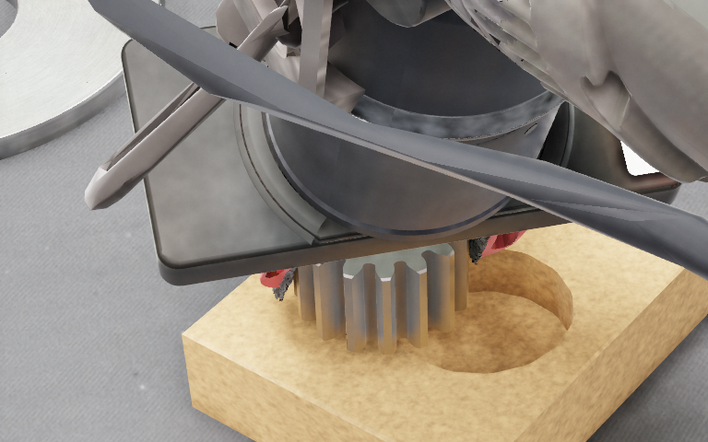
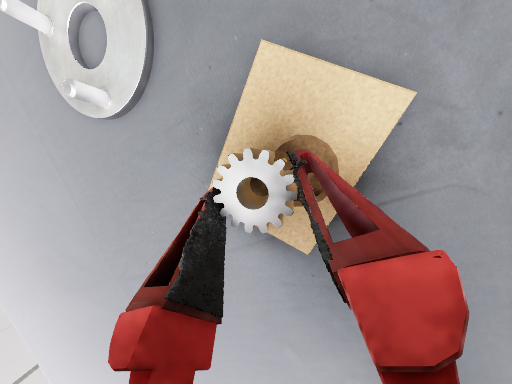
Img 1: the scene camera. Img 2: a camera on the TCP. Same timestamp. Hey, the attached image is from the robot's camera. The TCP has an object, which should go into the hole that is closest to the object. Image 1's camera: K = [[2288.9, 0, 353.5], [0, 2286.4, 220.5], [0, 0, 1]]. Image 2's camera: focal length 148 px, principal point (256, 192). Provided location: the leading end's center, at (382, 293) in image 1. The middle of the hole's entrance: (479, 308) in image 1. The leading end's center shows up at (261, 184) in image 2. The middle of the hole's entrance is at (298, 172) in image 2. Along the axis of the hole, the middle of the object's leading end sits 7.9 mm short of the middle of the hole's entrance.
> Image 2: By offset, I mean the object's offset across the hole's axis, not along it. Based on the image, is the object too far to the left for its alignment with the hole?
Yes
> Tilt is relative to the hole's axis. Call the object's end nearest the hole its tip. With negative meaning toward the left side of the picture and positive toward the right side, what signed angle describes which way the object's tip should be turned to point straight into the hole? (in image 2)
+2°
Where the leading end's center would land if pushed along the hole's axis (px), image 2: (264, 182)
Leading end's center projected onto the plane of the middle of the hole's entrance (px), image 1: (383, 317)
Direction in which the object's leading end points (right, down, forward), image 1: [0.03, 0.74, 0.68]
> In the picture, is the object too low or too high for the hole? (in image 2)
It's too low in the picture.
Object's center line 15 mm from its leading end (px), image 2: (256, 189)
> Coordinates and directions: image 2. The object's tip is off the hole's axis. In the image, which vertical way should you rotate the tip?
Down
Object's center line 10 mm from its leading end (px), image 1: (381, 263)
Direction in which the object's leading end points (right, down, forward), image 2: [0.22, -0.23, 0.95]
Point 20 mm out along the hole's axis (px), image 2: (299, 174)
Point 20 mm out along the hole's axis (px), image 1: (477, 246)
